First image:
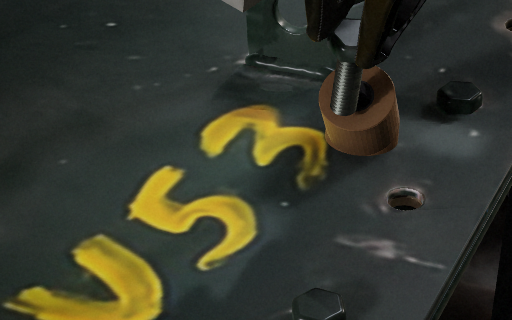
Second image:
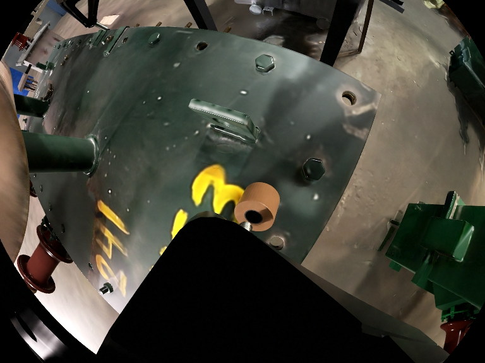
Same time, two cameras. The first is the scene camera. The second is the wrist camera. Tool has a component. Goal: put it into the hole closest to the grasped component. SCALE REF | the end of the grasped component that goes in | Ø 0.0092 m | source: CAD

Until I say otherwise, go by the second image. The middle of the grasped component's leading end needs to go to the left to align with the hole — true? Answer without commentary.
No
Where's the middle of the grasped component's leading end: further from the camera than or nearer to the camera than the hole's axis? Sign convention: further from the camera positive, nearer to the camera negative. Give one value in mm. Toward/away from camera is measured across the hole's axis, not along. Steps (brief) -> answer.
The second image: leading end at x=245, y=227, hole at x=253, y=217
The first image: leading end at x=343, y=107, hole at x=356, y=95
Let g be the gap along the axis, d the offset away from the second image's camera, and s the offset to the right in the second image
s ≈ -2.1 mm
In the second image it looks 8.2 mm out along the axis: 0.72 g + 0.69 d + 0.01 s = 8.2
In the first image it looks -3.1 mm out along the axis: 0.46 g - 0.77 d - 0.43 s = -3.1
Solving: g = 4.1 mm, d = 7.6 mm
Final answer: +7.6
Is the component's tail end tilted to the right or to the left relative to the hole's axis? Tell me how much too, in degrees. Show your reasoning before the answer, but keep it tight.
Leading end at x=245, y=227
10 mm back along its center line: x=243, y=234
If it were straight, that would be at x=240, y=237
The difference has a component of 1.9 px to the right
At about 1.6 px/mm, that's 1.9 / 1.6 = 1.2 mm
Its tail end leans asin(1.2 / 10) = 7° that way, so its leading end points to the left
Final answer: 7 degrees right
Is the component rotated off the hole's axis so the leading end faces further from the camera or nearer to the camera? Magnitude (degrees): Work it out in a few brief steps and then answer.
Leading end at x=245, y=227
10 mm back along its center line: x=243, y=234
If it were straight, that would be at x=240, y=237
The difference has a component of 3.3 px nearer to the camera
At about 0.95 px/mm, that's 3.3 / 0.95 = 3.5 mm
Its tail end leans asin(3.5 / 10) = 20° that way, so its leading end points further from the camera
Final answer: 20 degrees further
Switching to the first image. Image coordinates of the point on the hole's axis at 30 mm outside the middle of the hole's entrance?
x=347, y=54
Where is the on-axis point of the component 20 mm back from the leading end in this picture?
x=349, y=67
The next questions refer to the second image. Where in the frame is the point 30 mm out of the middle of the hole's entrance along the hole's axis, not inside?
x=237, y=252
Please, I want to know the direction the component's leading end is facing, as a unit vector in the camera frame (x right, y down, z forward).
[0.11, -0.27, 0.96]
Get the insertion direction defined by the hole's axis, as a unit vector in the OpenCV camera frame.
[0.33, -0.52, 0.79]
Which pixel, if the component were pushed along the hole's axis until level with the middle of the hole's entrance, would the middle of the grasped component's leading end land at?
x=247, y=222
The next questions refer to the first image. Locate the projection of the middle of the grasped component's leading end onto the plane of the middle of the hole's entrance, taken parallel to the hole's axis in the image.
x=344, y=113
